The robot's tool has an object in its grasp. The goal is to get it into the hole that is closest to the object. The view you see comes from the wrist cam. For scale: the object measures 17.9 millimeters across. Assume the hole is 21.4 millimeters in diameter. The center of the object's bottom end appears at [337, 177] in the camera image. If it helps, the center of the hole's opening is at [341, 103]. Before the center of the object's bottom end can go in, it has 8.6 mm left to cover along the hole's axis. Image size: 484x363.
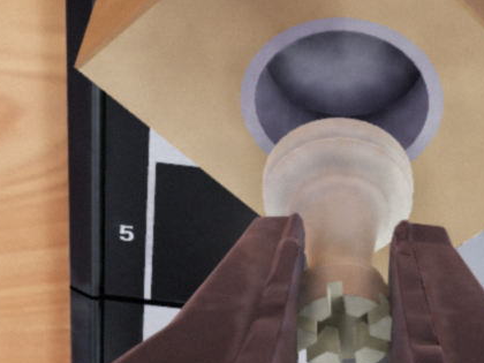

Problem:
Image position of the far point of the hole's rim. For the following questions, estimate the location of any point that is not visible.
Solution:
[337, 171]
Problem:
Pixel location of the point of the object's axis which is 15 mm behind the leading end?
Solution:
[340, 258]
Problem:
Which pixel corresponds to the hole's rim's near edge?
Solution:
[345, 30]
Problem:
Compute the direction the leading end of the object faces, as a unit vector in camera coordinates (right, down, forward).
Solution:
[-0.02, -0.60, 0.80]
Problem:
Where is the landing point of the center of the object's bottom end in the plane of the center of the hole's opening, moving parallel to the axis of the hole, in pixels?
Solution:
[340, 134]
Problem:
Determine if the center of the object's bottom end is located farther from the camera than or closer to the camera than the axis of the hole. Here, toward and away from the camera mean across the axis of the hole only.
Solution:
farther
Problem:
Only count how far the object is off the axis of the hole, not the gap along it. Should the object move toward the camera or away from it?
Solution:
toward
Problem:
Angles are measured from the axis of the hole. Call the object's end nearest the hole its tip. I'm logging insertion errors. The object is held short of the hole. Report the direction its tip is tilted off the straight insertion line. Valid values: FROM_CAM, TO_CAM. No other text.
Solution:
FROM_CAM
